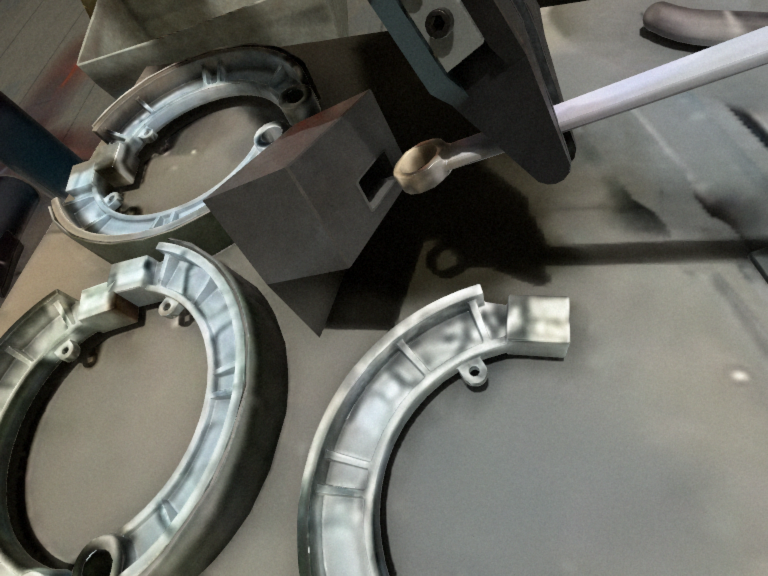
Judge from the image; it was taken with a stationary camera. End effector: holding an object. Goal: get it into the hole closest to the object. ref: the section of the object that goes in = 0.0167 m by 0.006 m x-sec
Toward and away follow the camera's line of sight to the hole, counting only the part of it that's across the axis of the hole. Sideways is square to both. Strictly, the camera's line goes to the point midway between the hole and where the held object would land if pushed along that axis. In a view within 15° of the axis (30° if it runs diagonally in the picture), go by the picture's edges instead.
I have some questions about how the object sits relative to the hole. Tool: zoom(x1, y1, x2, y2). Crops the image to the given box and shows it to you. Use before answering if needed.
zoom(310, 30, 650, 370)
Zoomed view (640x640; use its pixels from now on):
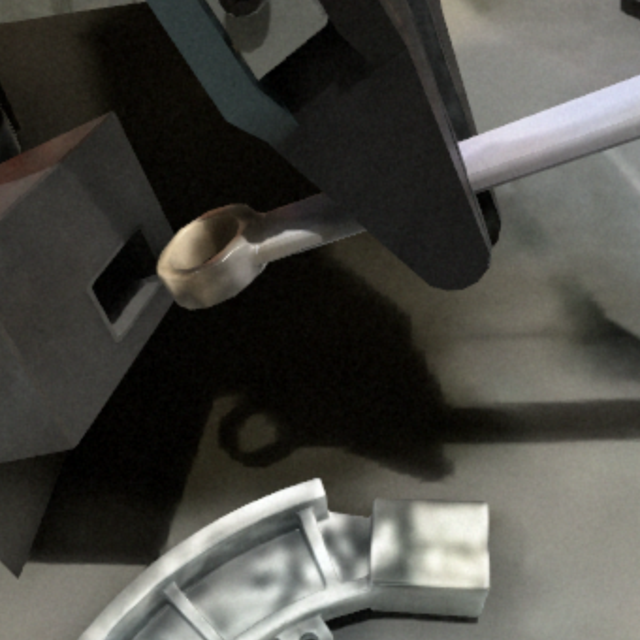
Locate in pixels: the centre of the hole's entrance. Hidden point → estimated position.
(129, 280)
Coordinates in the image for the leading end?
(168, 272)
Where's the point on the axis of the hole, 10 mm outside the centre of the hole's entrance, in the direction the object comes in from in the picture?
(181, 263)
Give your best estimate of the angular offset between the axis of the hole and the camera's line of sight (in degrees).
58°
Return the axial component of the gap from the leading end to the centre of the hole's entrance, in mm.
8.7 mm
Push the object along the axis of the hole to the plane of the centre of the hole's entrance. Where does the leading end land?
(122, 286)
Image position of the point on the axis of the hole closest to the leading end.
(174, 266)
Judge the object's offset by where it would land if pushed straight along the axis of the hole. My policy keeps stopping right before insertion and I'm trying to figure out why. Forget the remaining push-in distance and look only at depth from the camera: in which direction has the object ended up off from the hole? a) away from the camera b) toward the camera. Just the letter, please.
b
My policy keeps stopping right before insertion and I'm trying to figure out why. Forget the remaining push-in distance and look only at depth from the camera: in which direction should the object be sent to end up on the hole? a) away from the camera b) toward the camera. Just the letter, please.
a
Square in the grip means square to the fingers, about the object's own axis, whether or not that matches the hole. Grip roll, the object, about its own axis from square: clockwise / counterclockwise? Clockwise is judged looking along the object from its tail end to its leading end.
Counterclockwise
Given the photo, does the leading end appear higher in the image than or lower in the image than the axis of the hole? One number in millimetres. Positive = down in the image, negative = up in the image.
0.5
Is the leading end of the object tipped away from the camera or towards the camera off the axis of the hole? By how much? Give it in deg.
Away, 1°
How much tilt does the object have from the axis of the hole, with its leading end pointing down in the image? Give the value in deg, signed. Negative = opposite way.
1
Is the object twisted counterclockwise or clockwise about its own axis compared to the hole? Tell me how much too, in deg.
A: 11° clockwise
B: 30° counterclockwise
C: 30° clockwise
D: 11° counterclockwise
D
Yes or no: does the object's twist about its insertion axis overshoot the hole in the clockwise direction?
No
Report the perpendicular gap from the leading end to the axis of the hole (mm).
2.5 mm
